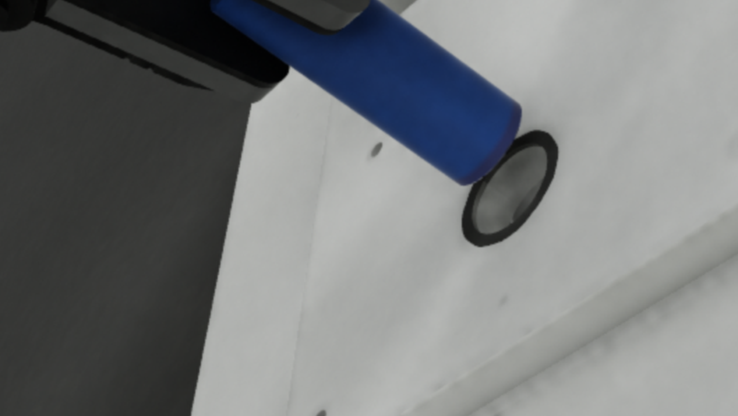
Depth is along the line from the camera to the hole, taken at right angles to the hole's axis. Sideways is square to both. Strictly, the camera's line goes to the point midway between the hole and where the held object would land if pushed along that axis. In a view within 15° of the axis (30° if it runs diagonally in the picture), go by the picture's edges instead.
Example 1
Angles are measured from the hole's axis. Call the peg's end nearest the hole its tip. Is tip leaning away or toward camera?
toward

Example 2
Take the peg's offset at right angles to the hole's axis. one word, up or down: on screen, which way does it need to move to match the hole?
down

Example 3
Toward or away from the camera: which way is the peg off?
Away from the camera

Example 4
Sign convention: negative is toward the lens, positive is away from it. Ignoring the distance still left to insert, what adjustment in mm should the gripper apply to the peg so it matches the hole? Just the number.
-2
